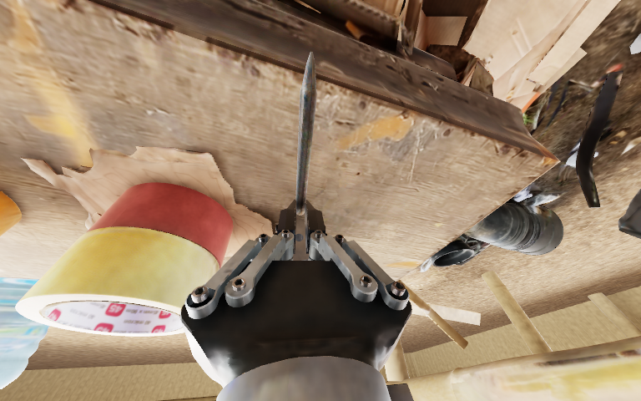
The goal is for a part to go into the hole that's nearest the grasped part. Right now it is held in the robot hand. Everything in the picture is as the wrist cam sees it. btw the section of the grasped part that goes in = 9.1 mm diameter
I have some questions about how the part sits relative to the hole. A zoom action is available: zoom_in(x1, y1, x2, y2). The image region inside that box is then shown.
zoom_in(240, 180, 340, 280)
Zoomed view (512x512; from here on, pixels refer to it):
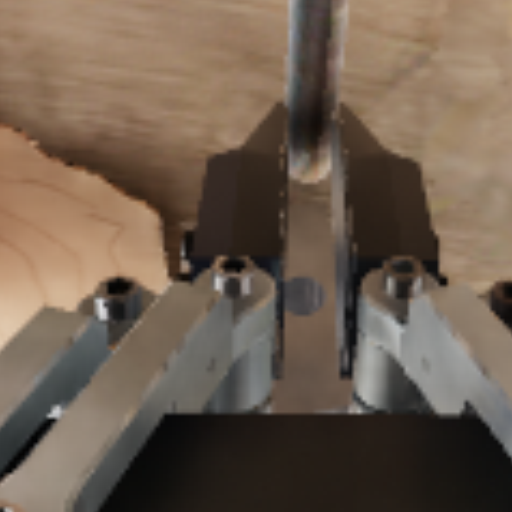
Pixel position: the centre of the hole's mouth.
(301,295)
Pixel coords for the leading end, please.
(307,166)
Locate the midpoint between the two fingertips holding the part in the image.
(310,111)
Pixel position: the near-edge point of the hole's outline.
(300,316)
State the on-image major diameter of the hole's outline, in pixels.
48 px
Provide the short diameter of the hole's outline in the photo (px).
39 px
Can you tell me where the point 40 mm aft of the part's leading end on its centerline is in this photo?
(318,28)
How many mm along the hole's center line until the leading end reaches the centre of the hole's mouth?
30.7 mm
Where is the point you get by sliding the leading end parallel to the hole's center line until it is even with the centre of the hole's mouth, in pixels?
(299,261)
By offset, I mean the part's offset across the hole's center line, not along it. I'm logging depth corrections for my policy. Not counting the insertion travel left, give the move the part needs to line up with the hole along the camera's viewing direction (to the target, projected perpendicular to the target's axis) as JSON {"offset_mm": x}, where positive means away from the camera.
{"offset_mm": -8.8}
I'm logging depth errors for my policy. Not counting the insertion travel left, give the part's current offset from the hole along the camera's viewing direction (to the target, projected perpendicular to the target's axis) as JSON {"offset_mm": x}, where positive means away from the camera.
{"offset_mm": 8.8}
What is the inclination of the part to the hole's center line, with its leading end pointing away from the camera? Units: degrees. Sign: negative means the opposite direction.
8
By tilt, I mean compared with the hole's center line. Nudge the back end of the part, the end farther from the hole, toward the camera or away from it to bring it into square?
Away from it
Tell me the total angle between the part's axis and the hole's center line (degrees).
8°
